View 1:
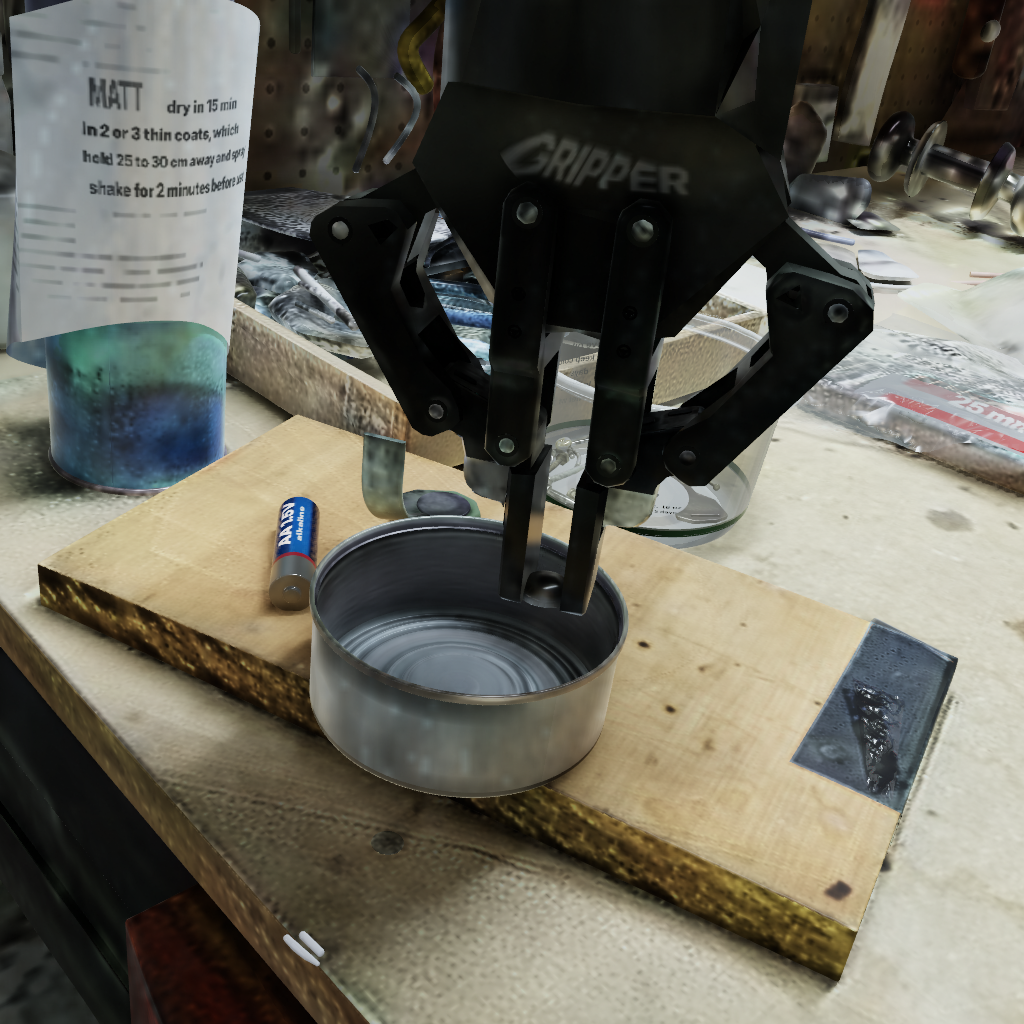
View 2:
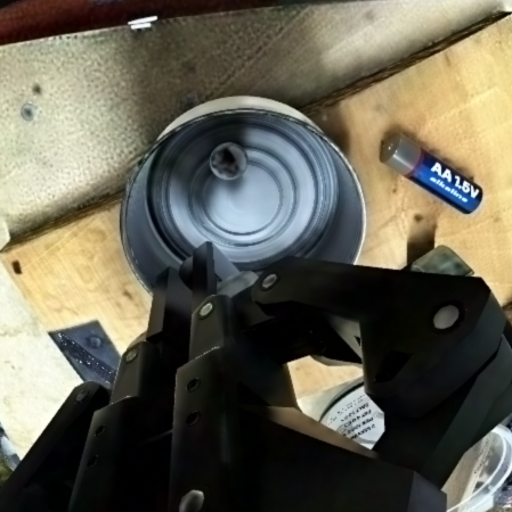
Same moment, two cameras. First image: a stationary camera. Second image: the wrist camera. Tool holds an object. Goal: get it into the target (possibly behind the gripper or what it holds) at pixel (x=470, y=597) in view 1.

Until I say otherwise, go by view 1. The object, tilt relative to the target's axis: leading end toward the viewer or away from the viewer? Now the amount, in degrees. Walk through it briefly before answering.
If it were straight, the object would be seen about 58° from end-on
It's seen about 61° from end-on
Its rear end leans 61 - 58 = 3° away from the viewer, so its leading end points toward the viewer
Final answer: Toward, 3 degrees
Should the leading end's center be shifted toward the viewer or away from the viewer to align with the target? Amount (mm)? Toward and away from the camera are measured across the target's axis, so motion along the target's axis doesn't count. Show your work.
View 1: leading end at (544, 594), target at (470, 597)
View 2: leading end at (199, 272), target at (243, 231)
Let g be the gap along the axis, d the offset away from view 1's camera, and s the offset to the right in view 1
s ≈ 19.5 mm
In view 1 it looks 3.3 mm out along the axis: 0.84 g + 0.54 d - 0.02 s = 3.3
In view 2 it looks -15.7 mm across the axis (right is positive): 0.7 d - 0.71 s = -15.7
Solving: g = 6.1 mm, d = -2.7 mm
Final answer: Away, 2.7 mm
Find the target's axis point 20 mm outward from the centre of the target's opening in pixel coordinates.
(479, 533)
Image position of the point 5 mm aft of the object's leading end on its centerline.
(547, 578)
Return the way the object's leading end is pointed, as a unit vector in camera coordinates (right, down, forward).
[-0.11, 0.90, 0.43]
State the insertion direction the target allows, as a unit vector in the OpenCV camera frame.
[-0.13, 0.87, 0.48]
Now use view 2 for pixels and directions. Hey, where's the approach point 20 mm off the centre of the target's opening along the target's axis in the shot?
(245, 260)
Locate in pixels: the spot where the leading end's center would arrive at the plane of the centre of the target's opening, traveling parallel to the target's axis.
(200, 263)
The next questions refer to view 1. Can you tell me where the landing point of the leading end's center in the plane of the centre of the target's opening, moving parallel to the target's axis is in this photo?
(541, 613)
